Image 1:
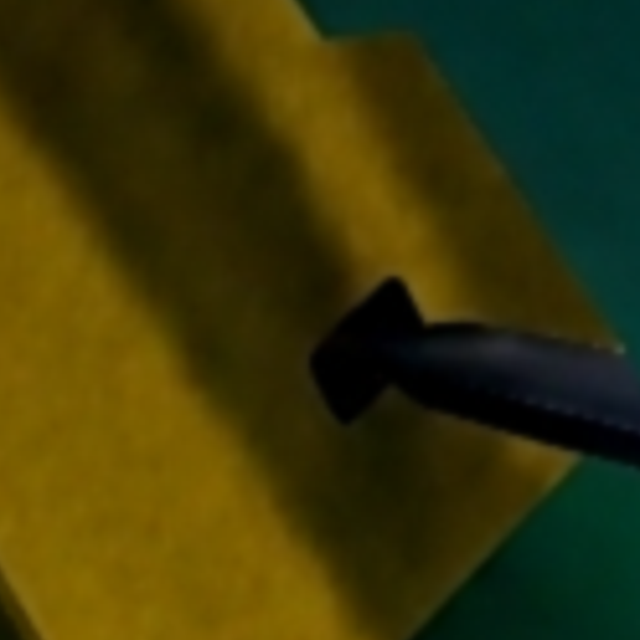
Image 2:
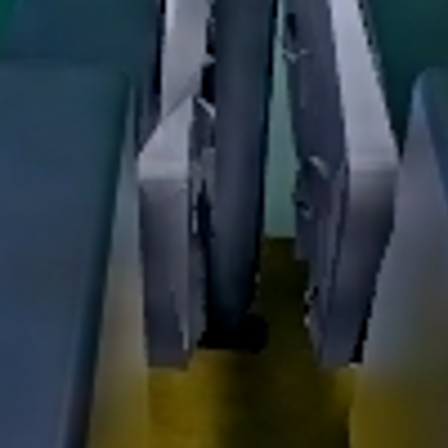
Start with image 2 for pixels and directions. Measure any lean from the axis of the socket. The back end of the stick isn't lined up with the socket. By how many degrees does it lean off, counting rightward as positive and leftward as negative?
-6°
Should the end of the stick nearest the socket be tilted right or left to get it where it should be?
left
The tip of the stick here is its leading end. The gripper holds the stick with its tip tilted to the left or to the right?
The tip is tilted to the right.
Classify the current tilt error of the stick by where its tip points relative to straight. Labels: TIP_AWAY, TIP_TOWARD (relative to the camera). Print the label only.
TIP_TOWARD
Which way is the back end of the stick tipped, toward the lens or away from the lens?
Away from the lens
